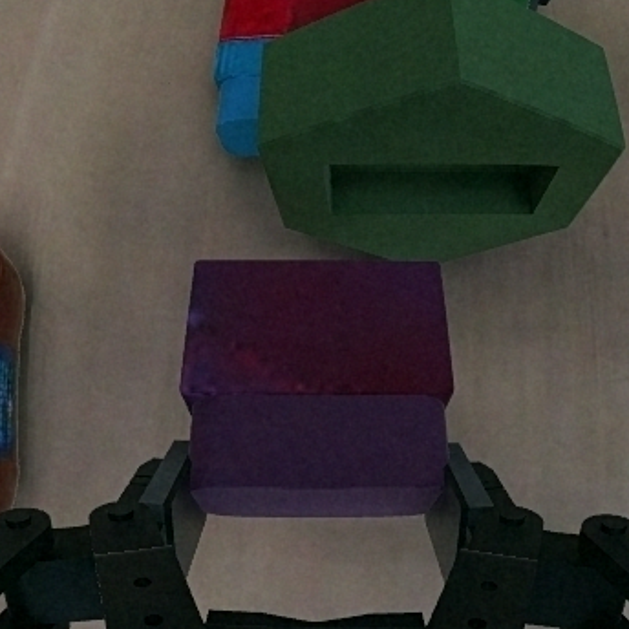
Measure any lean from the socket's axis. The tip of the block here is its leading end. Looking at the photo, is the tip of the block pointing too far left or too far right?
It's pointing too far left.

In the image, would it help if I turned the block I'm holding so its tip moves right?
Yes

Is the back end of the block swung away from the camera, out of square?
No

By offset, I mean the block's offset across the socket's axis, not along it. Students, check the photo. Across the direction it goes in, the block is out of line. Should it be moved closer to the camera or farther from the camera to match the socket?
Farther

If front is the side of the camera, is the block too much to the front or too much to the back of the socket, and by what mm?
Too much to the front, 4.9 mm.

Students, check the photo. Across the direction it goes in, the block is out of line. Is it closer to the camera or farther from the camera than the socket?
Closer

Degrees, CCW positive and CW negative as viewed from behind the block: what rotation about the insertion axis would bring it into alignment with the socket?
5°

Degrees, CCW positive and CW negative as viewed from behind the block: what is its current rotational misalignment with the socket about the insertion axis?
-5°

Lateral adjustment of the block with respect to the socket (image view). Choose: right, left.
Right

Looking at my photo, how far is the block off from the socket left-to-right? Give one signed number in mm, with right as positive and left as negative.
-34.3 mm
